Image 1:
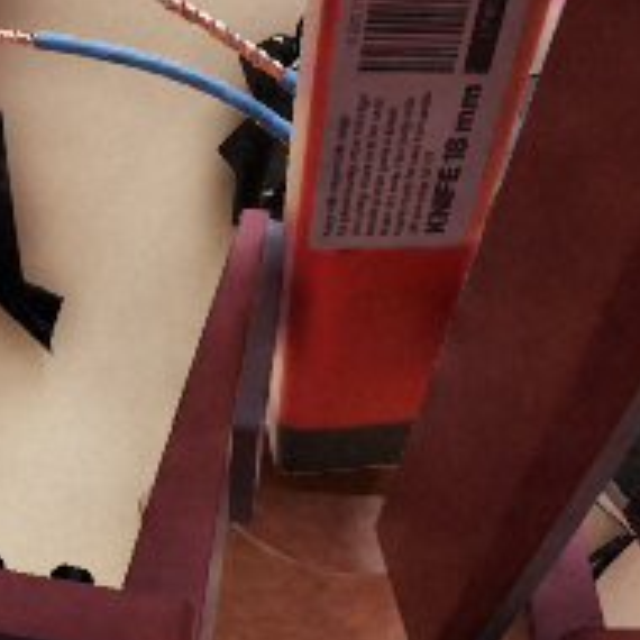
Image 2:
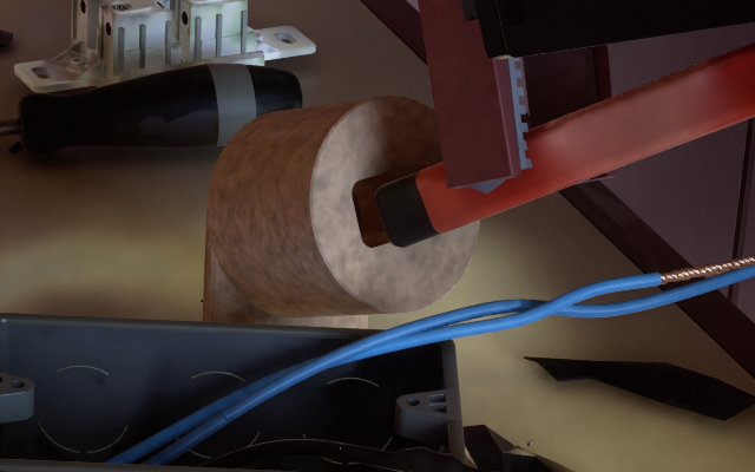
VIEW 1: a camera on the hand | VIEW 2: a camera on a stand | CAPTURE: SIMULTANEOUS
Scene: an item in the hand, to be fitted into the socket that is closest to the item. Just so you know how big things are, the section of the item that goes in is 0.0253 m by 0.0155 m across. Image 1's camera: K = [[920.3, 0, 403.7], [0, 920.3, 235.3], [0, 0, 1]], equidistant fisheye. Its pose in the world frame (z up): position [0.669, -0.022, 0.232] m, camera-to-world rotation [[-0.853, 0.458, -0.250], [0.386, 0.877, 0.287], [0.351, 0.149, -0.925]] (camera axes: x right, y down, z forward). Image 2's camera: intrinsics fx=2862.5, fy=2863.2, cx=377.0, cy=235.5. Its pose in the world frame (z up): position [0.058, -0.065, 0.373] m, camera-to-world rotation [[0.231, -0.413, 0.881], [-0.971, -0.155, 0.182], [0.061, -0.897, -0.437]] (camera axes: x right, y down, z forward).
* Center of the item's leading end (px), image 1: x=338, y=440
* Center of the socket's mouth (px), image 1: x=334, y=460
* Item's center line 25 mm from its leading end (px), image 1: x=355, y=352
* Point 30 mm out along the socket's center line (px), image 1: x=387, y=333
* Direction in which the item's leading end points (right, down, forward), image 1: [-0.16, 0.72, 0.67]
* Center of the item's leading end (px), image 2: x=409, y=210
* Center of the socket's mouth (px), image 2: x=398, y=204
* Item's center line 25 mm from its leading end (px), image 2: x=487, y=180
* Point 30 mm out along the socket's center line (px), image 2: x=480, y=196
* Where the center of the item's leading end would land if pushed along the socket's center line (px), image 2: x=400, y=211
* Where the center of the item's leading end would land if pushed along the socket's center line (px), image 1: x=333, y=453

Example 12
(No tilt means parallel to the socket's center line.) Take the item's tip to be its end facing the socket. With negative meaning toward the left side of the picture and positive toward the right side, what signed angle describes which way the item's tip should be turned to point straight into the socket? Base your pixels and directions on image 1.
-6°

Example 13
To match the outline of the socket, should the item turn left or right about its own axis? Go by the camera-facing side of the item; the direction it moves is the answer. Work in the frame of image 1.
Left

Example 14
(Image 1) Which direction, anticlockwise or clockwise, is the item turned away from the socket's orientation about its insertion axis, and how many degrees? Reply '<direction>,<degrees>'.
anticlockwise,2

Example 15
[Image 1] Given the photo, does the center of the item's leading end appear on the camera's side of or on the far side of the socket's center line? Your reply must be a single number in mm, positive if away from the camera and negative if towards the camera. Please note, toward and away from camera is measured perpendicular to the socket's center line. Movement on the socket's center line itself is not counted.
2

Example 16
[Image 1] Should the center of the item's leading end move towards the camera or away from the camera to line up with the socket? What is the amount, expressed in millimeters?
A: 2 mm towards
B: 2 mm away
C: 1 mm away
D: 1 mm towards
A

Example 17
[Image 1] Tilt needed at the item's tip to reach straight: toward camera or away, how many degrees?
Toward, 15°

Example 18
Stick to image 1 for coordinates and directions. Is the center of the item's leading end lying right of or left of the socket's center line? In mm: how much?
1 mm left

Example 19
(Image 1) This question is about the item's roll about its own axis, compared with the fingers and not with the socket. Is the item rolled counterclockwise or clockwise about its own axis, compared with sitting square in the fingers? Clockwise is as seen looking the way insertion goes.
Counterclockwise

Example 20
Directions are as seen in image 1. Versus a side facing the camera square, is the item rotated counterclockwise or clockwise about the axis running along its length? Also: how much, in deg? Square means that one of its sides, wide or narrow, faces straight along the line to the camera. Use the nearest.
19° counterclockwise
